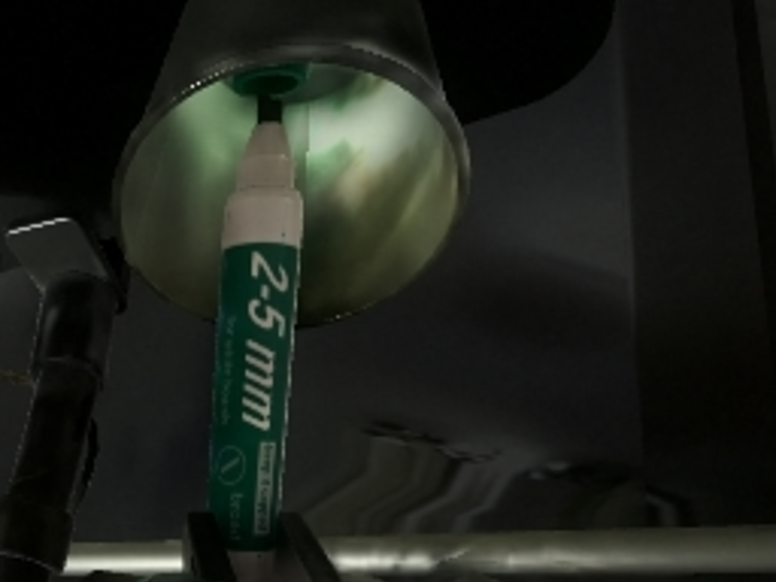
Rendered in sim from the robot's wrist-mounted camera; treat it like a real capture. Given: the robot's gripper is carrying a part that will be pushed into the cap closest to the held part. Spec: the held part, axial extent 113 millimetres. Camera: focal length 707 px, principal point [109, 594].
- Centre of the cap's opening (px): [269, 85]
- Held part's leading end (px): [268, 95]
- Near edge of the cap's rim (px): [269, 74]
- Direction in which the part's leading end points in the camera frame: [0.03, -0.98, -0.21]
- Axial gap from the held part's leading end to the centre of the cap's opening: 3.6 mm
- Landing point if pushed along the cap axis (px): [269, 74]
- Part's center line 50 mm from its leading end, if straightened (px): [255, 347]

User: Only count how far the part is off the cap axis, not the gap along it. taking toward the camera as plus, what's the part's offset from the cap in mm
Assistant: +6.0 mm

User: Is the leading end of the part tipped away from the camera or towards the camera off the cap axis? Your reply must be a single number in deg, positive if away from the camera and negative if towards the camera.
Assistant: 6

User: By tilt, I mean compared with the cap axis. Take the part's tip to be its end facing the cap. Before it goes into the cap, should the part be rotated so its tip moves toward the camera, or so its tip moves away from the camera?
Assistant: It should be rotated so its tip moves toward the camera.
